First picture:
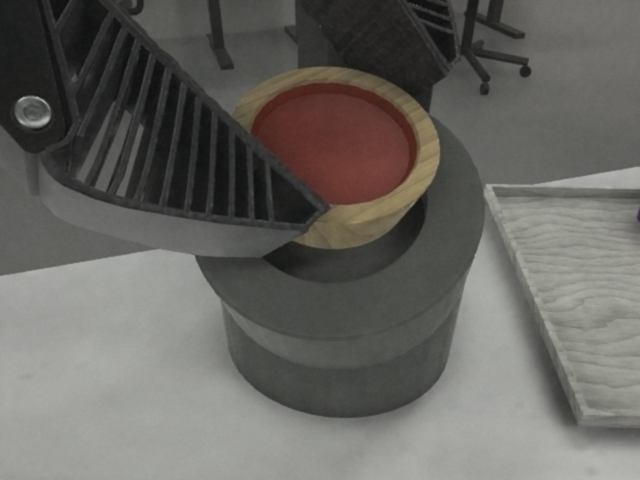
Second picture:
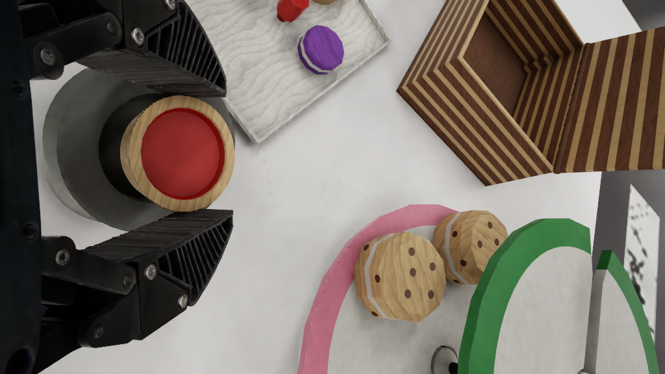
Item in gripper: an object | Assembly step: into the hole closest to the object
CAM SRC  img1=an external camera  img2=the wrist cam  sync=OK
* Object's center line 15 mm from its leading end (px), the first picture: [333, 141]
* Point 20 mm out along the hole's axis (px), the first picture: [326, 154]
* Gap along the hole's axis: 9.6 mm
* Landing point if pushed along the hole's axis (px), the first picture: [331, 199]
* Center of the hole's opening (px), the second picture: [159, 149]
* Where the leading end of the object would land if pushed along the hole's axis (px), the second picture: [159, 151]

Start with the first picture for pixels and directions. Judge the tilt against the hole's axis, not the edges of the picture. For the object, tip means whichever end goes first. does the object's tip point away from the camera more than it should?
no
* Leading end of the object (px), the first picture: [328, 180]
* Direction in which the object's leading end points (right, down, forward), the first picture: [-0.07, 0.55, 0.84]
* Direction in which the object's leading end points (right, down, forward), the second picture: [-0.77, -0.05, 0.64]
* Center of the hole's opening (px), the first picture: [332, 197]

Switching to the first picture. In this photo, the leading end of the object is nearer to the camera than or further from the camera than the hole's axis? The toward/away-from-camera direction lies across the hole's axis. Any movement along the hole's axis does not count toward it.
Nearer
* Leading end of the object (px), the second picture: [167, 154]
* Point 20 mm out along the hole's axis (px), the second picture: [177, 156]
